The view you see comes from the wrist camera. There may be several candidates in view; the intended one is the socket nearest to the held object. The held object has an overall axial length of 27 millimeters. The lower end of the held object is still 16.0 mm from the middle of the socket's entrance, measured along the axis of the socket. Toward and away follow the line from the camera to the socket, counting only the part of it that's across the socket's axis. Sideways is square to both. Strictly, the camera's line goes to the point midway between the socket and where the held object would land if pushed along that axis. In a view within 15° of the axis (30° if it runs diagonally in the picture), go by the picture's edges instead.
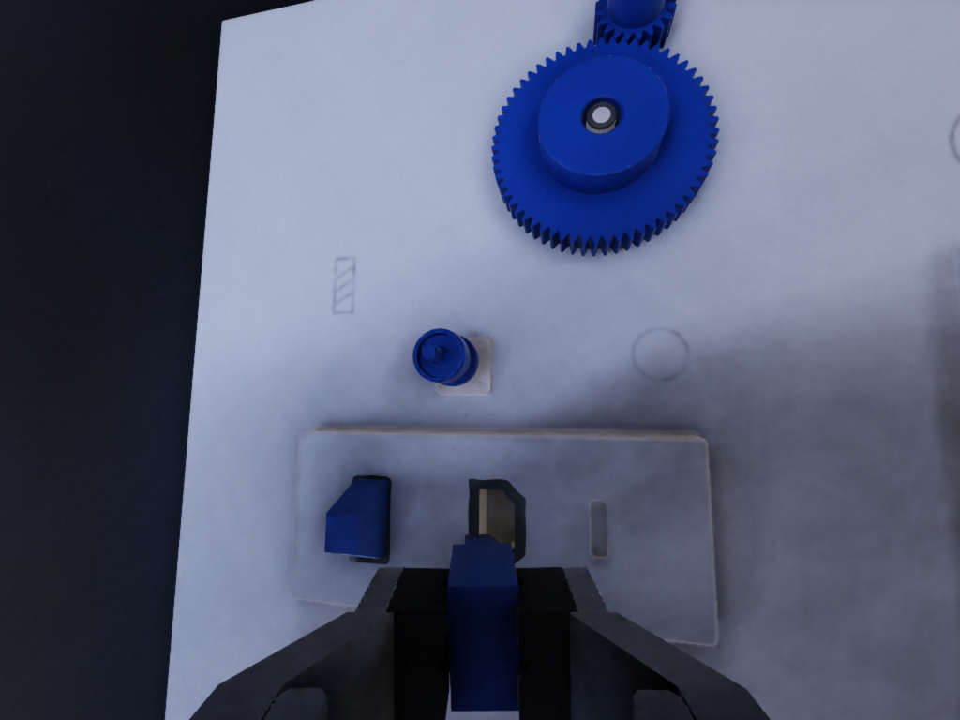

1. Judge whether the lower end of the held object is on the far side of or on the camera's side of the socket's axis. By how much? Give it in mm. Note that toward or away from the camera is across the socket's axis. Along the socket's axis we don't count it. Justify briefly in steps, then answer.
Leading end at (483, 569), socket at (496, 524)
Gap along the axis ≈ 16.0 mm
Pushed straight in, it lands at (495, 547)
Its miss has a component of 19.6 px away from the camera
Scale that way ≈ 3.67 px/mm
Offset = 19.6 / 3.67 = 5.3 mm
So: Far side, 5.3 mm
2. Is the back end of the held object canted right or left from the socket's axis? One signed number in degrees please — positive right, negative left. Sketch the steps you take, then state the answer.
Leading end at (483, 569)
20 mm back along its center line: (483, 623)
If it were straight, that would be at (462, 611)
The difference has a component of 24.6 px right
At about 5.64 px/mm, that's 24.6 / 5.64 = 4.4 mm
Its back end leans asin(4.4 / 20) = 13° that way, so its leading end points left
So: 13
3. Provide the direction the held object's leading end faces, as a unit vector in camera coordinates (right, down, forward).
[0.01, 0.01, 1.00]
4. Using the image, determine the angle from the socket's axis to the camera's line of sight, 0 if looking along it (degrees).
18 deg
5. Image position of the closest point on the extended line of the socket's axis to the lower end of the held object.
(485, 543)
